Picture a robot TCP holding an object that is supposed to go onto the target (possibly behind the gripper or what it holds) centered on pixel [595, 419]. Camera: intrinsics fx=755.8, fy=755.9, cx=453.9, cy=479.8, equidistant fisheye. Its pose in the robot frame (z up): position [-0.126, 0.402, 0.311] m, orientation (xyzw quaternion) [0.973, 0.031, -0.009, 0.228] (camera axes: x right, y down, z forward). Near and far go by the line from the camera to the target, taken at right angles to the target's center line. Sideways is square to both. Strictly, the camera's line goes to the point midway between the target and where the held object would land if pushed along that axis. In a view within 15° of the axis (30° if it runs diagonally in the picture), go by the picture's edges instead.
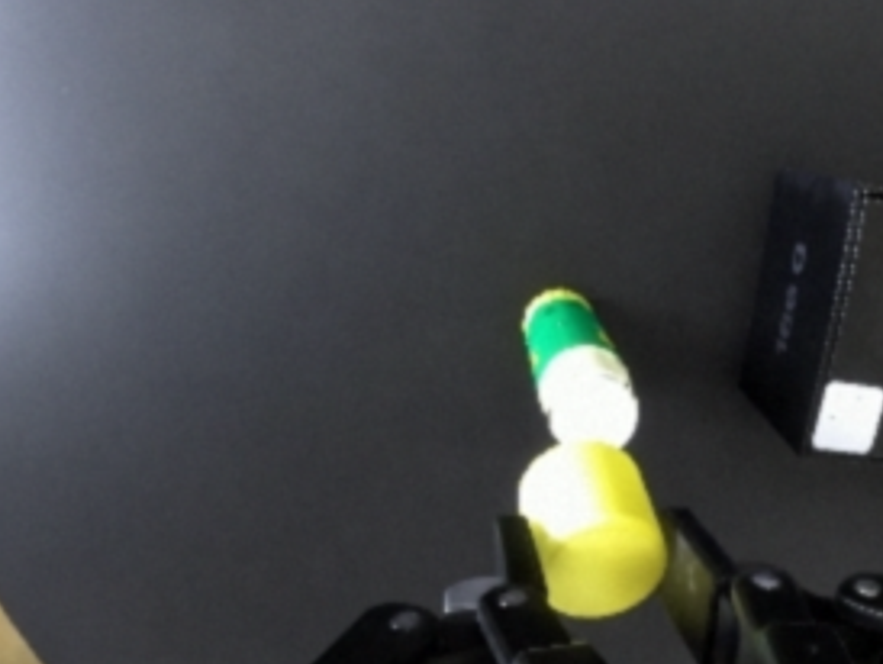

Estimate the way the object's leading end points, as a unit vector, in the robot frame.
[-0.07, 0.16, -0.98]
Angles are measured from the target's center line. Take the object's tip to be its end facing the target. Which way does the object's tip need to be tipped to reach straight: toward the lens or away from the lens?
Away from the lens, by 10.3°.
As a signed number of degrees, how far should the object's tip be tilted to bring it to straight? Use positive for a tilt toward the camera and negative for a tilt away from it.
-10.3°
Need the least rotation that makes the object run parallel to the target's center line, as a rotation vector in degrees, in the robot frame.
[-9, -4, 0]
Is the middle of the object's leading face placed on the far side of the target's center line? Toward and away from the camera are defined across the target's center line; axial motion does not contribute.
Yes
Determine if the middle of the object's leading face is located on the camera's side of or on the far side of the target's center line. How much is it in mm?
2 mm to the far side
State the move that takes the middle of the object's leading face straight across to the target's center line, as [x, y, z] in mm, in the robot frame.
[8.0, 6.0, 0.0]
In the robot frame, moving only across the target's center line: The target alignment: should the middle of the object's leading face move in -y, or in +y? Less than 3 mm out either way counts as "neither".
+y
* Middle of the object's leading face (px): [580, 492]
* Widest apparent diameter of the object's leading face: 123 px
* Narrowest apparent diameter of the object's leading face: 97 px
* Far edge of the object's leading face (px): [594, 536]
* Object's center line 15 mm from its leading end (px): [590, 530]
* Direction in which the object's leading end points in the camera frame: [-0.03, -0.59, 0.81]
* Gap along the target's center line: 36 mm
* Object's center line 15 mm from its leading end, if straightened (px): [587, 521]
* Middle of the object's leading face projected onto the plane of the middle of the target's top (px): [565, 436]
